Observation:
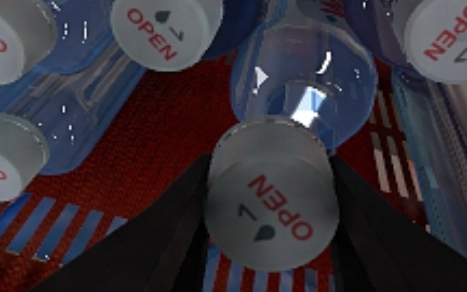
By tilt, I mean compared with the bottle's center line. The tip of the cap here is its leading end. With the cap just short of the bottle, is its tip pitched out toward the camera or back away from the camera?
Back away from the camera

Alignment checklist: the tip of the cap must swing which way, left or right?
right

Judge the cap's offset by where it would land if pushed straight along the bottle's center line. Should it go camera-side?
No.

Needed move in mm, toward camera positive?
-12.2 mm

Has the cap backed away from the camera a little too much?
No

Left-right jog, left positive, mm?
-8.1 mm
